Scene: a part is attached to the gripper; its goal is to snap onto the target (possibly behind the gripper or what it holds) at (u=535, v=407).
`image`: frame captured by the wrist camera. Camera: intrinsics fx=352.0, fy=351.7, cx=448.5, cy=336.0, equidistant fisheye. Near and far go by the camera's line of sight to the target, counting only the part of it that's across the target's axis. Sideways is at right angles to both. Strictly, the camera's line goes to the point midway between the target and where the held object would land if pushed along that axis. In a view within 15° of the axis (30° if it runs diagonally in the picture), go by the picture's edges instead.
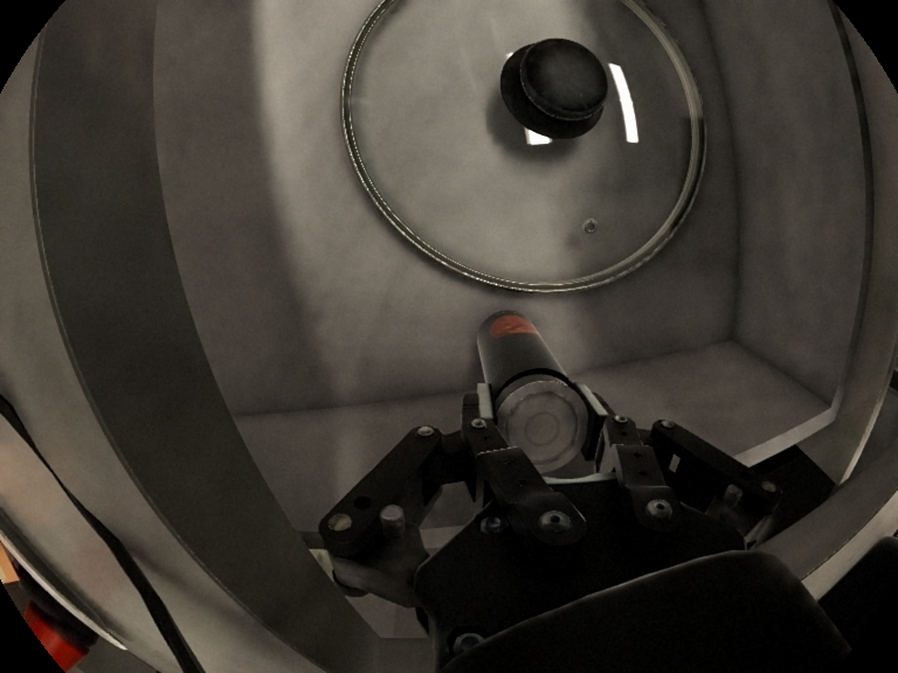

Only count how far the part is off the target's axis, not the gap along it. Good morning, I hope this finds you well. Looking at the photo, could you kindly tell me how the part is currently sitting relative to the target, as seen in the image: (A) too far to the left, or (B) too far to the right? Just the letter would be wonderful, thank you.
A
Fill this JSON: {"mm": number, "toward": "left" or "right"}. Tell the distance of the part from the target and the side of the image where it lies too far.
{"mm": 1.7, "toward": "left"}
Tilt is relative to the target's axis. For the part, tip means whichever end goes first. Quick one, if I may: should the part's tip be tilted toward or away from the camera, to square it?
Toward
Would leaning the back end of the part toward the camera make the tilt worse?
Yes
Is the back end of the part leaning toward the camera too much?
Yes
